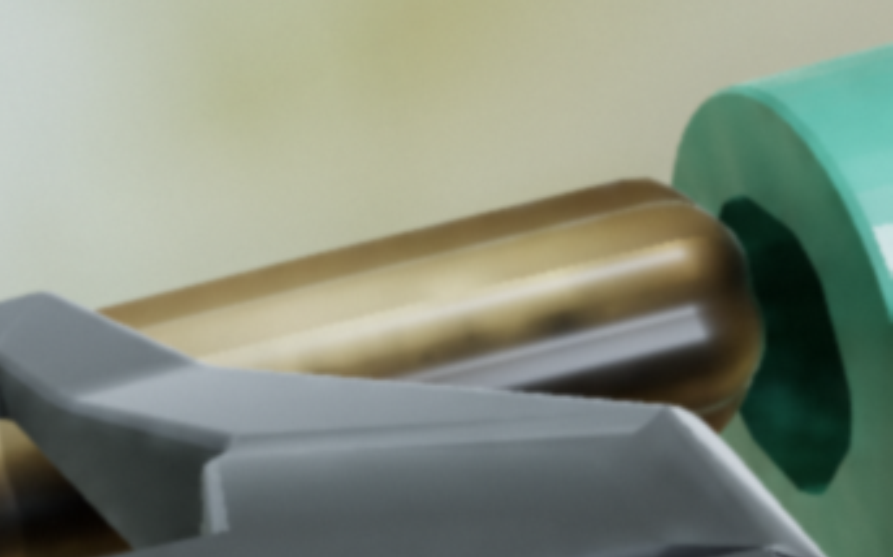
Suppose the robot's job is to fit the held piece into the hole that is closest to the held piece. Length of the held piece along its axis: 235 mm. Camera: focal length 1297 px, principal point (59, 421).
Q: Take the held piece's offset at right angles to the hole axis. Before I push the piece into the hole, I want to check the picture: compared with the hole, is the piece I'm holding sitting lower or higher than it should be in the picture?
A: higher

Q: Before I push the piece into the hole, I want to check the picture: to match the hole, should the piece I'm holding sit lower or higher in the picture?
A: lower

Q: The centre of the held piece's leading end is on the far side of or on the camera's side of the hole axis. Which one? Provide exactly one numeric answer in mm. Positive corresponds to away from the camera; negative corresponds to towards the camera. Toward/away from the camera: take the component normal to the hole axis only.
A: -2.4
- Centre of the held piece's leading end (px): (741, 293)
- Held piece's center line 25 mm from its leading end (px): (427, 370)
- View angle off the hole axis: 70°
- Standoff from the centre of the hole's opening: 2.0 mm
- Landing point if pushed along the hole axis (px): (767, 286)
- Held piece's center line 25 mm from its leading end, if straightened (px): (427, 371)
